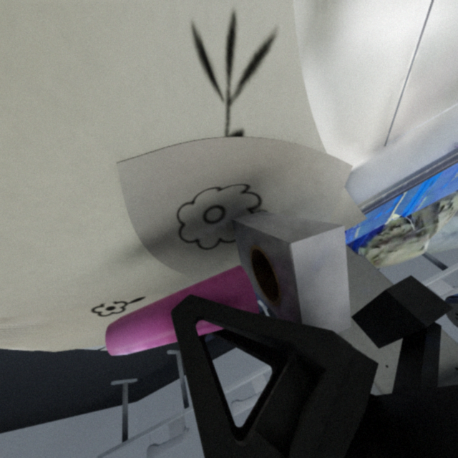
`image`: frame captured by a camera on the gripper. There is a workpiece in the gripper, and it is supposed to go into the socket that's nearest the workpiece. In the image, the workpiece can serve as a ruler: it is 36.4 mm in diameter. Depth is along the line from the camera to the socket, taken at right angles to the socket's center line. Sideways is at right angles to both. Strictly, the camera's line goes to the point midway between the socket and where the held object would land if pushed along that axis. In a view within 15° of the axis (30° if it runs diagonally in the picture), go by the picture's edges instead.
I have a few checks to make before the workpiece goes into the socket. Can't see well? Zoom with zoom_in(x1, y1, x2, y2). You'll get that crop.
zoom_in(110, 188, 380, 458)
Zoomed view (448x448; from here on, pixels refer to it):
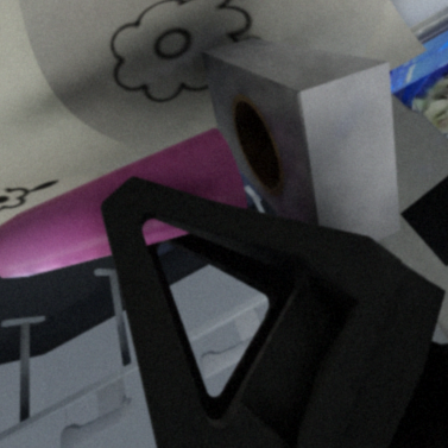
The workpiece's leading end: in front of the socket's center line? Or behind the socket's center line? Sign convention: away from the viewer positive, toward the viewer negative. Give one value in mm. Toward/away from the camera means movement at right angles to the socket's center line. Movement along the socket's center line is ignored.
-0.2
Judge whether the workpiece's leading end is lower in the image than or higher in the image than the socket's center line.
lower
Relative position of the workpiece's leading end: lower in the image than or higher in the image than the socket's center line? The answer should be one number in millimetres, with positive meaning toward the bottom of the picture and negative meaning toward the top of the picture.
+6.4
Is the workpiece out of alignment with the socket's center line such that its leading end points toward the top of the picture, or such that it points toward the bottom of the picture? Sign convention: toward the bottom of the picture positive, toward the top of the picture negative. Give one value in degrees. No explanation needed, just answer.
+1
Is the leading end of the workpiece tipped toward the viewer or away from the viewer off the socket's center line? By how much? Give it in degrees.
0°
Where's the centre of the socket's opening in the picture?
[254, 143]
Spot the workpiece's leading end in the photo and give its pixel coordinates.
[227, 171]
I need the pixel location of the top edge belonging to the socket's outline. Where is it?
[237, 102]
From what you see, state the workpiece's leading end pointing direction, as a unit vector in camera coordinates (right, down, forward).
[0.94, -0.25, 0.23]
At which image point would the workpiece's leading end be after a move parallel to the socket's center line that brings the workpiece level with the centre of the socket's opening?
[260, 158]
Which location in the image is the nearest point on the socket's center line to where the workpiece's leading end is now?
[221, 155]
